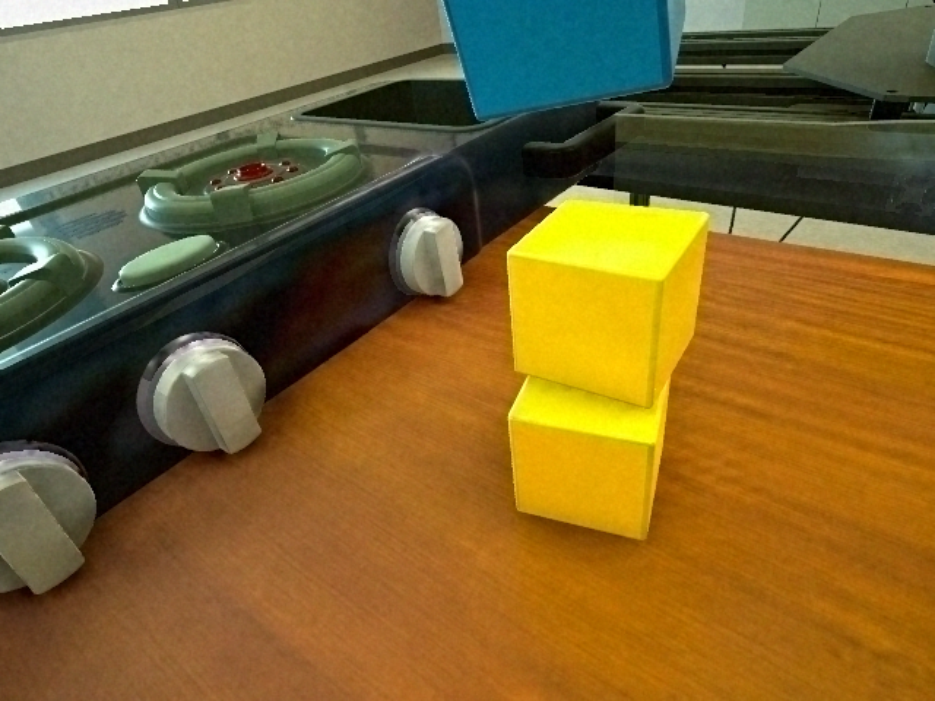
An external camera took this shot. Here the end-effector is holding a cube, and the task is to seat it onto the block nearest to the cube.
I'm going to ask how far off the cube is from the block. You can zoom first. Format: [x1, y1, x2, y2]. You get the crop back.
[270, 0, 710, 440]
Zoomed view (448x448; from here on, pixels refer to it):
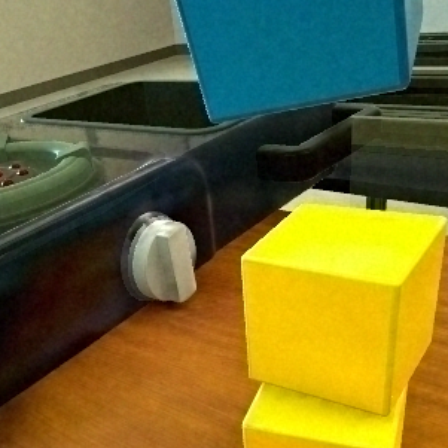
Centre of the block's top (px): [344, 236]
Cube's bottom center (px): [319, 70]
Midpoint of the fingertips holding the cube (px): [311, 8]
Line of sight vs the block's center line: 66.0°
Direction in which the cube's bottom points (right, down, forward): [0.30, 0.70, 0.65]
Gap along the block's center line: 29.2 mm
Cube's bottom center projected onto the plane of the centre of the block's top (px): [319, 240]
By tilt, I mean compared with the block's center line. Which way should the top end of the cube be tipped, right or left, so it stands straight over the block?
It should be tipped right.
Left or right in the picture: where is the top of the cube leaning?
Left
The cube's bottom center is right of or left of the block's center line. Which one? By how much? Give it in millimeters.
Left, 4.6 mm
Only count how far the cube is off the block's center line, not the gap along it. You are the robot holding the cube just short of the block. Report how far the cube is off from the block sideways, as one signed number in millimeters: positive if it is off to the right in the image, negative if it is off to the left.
-4.6 mm
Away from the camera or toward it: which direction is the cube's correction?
Away from the camera.
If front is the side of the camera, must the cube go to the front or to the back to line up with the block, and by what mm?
To the back, 1.9 mm.
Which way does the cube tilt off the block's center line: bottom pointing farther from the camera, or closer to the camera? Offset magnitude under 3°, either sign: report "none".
Farther
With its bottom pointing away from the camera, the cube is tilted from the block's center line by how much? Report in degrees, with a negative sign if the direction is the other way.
9.3
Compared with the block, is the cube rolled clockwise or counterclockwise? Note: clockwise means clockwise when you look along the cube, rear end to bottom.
Counterclockwise
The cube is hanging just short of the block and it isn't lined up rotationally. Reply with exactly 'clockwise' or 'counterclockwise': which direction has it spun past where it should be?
counterclockwise
